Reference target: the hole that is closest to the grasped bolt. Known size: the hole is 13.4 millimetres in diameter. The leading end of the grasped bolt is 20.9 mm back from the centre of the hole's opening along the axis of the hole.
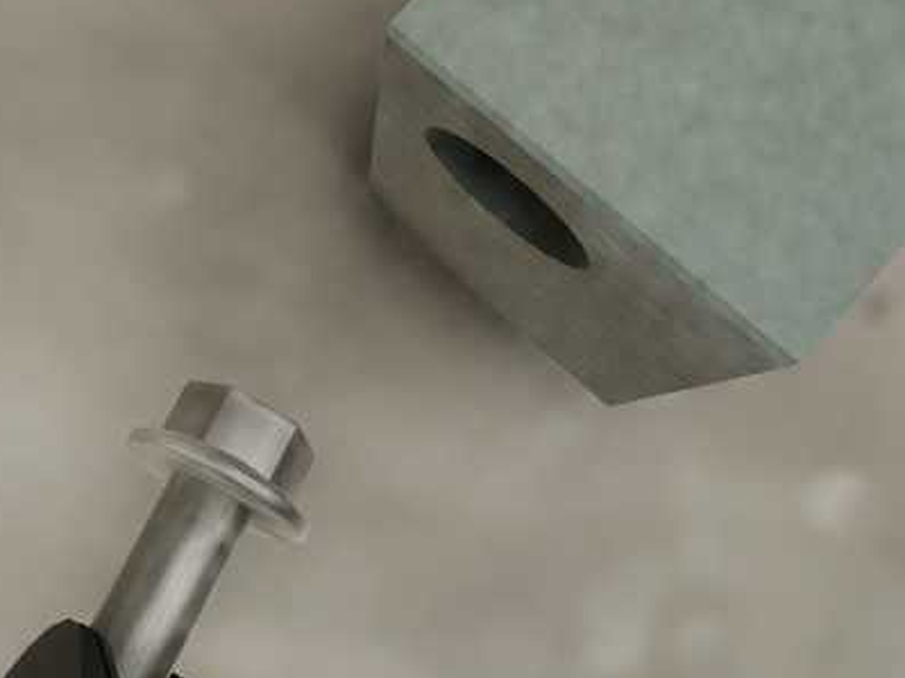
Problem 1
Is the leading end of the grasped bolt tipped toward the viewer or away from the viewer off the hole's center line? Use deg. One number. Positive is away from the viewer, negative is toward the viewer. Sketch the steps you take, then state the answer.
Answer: If it were straight, the grasped bolt would be seen about 91° from end-on
It's seen about 76° from end-on
Its back end leans 91 - 76 = 15° toward the viewer, so its leading end points away from the viewer
Answer: 15
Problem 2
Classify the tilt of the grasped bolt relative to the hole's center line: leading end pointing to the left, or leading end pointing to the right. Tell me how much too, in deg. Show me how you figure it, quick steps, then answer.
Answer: Leading end at (254, 414)
10 mm back along its center line: (174, 561)
If it were straight, that would be at (142, 537)
The difference has a component of 39.7 px to the right
At about 17.05 px/mm, that's 39.7 / 17.05 = 2.3 mm
Its back end leans asin(2.3 / 10) = 13° that way, so its leading end points to the left
Answer: left, 13 degrees
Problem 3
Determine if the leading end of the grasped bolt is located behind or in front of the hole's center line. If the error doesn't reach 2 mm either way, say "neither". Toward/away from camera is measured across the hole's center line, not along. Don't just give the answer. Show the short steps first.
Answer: Leading end at (254, 414), hole at (505, 198)
Gap along the axis ≈ 20.9 mm
Pushed straight in, it lands at (482, 162)
Its miss has a component of 12.5 px toward the viewer
Scale that way ≈ 3.47 px/mm
Offset = 12.5 / 3.47 = 3.6 mm
Answer: in front
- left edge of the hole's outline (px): (425, 129)
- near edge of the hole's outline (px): (522, 181)
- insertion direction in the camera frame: [0.68, -0.73, 0.07]
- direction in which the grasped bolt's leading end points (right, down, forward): [0.48, -0.81, 0.34]
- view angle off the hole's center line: 78 degrees
